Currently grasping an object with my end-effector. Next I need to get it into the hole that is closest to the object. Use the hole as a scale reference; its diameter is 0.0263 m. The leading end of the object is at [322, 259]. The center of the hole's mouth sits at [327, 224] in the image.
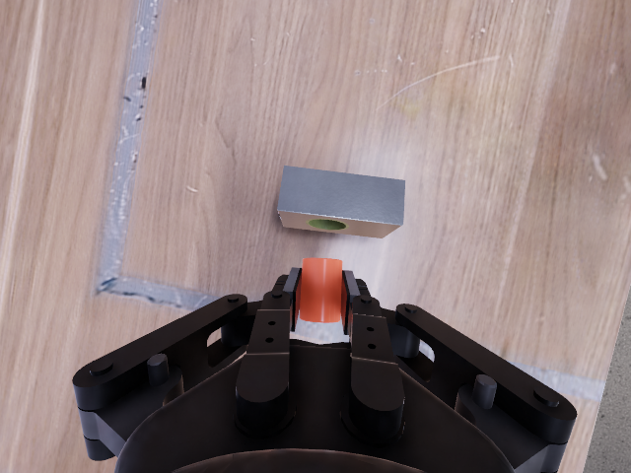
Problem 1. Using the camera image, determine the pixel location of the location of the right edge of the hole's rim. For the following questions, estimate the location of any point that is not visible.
[346, 226]
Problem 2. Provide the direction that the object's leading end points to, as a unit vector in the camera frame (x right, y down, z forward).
[0.05, -0.98, 0.18]
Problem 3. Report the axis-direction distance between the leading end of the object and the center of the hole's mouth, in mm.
26
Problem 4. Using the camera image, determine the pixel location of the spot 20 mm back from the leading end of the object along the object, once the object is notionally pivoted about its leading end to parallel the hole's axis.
[318, 292]
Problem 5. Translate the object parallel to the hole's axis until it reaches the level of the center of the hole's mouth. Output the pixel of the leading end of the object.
[326, 219]
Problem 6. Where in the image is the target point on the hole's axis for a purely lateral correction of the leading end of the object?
[323, 262]
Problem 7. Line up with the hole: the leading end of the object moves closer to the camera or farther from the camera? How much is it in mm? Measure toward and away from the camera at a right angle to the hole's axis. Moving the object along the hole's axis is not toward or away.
Hard to tell from this view: somewhere between 10 mm farther and 22 mm farther. I'd look again from closer, or from another side.
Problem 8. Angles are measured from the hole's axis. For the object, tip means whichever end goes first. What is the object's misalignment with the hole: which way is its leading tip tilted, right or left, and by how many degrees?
Left, 4 degrees
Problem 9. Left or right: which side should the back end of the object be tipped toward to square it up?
Left
